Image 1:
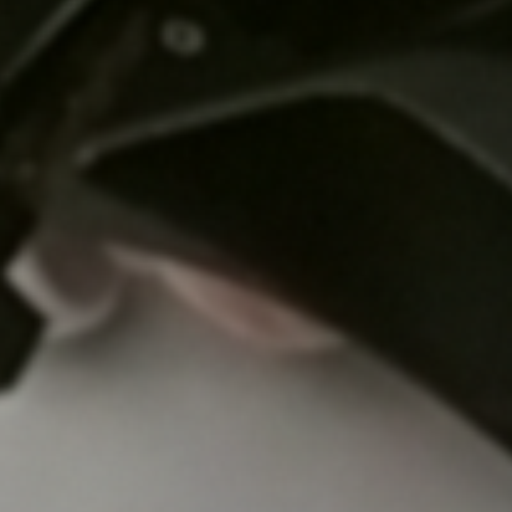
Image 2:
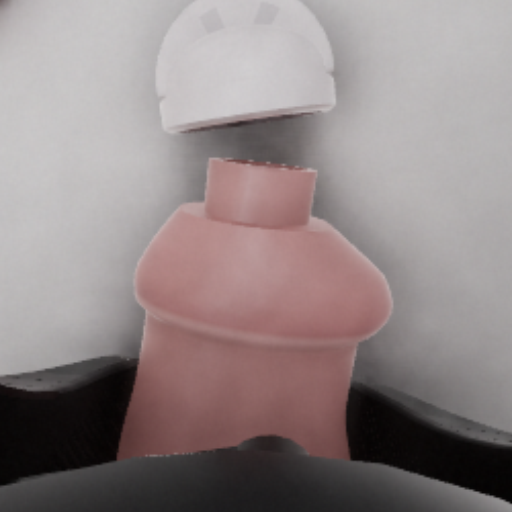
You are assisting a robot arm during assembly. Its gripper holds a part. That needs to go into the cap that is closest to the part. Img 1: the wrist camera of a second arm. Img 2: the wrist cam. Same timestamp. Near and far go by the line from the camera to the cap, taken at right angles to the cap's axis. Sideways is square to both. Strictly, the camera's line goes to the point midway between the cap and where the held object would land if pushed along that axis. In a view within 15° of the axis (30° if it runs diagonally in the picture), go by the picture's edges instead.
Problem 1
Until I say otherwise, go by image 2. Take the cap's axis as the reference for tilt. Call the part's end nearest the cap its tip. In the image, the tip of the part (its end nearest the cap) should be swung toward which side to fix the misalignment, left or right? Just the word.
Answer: left
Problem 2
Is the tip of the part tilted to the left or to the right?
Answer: The tip is tilted to the right.
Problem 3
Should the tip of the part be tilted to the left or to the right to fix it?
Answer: The tip should be tilted to the left.
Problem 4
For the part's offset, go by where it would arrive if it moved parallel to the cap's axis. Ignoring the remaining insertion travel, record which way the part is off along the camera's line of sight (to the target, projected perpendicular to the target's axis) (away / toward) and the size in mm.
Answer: Away, 1.5 mm
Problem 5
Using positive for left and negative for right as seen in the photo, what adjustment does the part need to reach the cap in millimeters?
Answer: +1.6 mm
